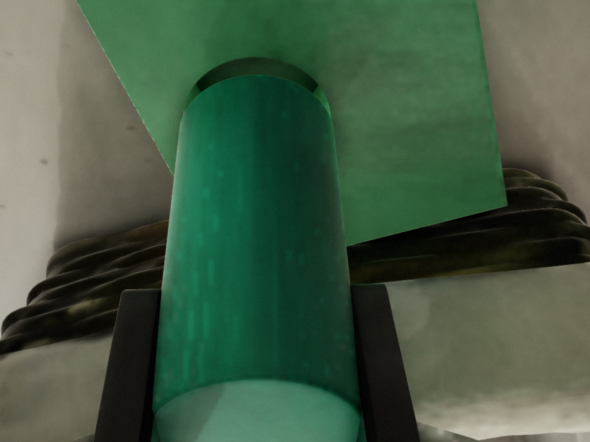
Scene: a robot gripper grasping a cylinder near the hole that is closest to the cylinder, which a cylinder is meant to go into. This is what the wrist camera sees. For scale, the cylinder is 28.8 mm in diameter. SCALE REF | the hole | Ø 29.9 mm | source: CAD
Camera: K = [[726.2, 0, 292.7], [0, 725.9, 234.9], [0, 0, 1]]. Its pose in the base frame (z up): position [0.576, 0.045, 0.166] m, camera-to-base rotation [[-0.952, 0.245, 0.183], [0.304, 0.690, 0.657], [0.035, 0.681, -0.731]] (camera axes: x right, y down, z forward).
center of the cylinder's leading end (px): x=257, y=137
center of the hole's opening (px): x=257, y=123
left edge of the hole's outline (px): x=183, y=122
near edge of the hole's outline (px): x=257, y=56
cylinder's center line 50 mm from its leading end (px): x=256, y=368
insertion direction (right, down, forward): [-0.04, -0.68, 0.73]
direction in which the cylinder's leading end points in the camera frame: [-0.03, -0.74, 0.67]
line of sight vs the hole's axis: 34 deg
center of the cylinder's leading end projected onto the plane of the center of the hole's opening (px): x=257, y=103

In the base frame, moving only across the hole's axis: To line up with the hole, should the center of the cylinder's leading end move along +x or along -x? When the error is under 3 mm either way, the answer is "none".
none

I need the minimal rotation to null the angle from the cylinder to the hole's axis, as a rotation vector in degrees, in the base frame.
[5, -2, 0]

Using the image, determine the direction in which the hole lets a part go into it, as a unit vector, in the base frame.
[0.00, 0.00, -1.00]

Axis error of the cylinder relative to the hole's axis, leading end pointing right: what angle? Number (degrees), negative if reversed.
0

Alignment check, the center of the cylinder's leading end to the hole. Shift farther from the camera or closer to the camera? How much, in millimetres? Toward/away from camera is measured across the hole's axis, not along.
farther, 5 mm

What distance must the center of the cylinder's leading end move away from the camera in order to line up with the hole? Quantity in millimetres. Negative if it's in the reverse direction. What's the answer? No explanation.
+5

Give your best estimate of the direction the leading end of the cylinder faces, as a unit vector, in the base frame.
[-0.03, -0.08, -1.00]

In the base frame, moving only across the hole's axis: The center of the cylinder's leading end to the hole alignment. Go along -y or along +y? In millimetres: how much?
+y, 4 mm

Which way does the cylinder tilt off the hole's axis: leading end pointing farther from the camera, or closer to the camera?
closer

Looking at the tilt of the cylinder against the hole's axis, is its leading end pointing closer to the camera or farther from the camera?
closer
